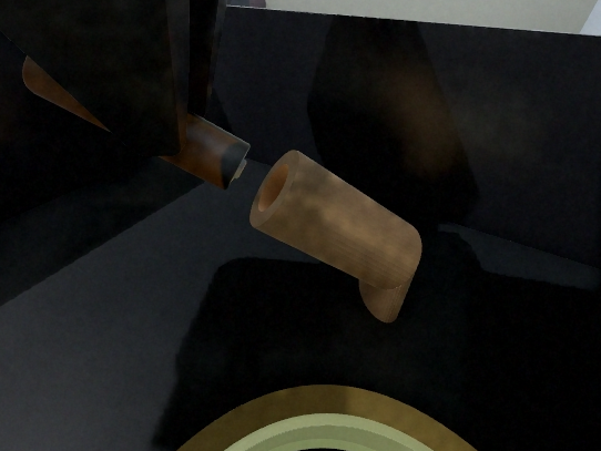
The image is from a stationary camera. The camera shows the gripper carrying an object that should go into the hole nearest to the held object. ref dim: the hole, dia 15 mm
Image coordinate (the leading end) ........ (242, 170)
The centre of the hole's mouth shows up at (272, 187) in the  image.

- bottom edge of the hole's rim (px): (259, 210)
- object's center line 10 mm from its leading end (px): (208, 151)
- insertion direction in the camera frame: [0.79, 0.47, 0.39]
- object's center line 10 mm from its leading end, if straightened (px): (208, 150)

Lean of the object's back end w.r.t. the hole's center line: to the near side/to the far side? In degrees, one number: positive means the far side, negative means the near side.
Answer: 11

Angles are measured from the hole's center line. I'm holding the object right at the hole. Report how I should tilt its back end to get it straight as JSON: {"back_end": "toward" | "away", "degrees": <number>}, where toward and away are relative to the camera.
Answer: {"back_end": "toward", "degrees": 11}
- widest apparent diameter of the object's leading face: 51 px
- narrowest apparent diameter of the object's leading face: 0 px

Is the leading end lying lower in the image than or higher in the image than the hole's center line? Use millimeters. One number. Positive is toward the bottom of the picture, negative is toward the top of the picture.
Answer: 0
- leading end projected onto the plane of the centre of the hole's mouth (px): (272, 187)
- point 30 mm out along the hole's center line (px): (169, 128)
